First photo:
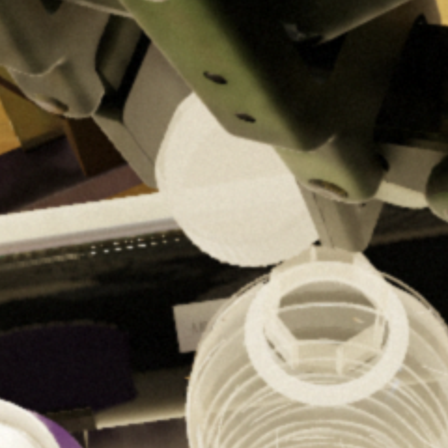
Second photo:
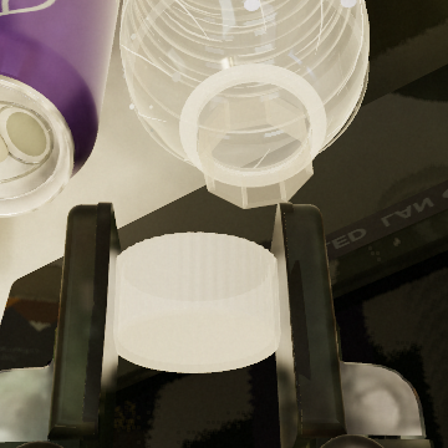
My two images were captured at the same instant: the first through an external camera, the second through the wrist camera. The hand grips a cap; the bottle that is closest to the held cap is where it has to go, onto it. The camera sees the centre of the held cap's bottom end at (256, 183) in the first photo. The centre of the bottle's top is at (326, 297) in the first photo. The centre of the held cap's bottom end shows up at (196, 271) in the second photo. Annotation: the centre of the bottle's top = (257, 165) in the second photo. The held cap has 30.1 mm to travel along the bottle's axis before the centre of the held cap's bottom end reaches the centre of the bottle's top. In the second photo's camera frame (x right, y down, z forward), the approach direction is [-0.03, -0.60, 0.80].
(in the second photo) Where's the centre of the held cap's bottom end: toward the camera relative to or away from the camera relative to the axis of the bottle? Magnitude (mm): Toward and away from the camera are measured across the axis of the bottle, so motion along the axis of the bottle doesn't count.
toward, 1 mm
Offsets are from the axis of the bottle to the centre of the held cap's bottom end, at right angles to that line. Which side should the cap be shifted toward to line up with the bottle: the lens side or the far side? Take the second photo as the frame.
the far side
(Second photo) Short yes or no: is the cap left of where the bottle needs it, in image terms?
Yes
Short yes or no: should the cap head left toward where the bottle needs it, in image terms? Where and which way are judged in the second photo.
No
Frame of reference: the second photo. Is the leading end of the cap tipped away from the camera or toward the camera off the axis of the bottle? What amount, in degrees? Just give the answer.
toward, 19.1 degrees
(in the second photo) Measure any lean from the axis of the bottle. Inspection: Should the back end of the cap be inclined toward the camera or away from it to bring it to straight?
The back end should be inclined 19.1° toward the camera.
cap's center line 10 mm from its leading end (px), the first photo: (245, 163)
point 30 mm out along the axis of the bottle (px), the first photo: (327, 204)
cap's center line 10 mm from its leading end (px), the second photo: (196, 326)
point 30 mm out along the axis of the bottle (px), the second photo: (268, 270)
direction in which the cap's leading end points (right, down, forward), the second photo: [-0.02, -0.83, 0.56]
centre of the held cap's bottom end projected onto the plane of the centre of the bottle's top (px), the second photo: (196, 165)
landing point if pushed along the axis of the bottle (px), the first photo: (264, 277)
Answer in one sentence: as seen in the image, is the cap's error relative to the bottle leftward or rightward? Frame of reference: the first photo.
Its error is leftward.
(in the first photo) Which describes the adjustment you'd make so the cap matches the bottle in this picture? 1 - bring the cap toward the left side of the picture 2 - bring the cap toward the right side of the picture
2
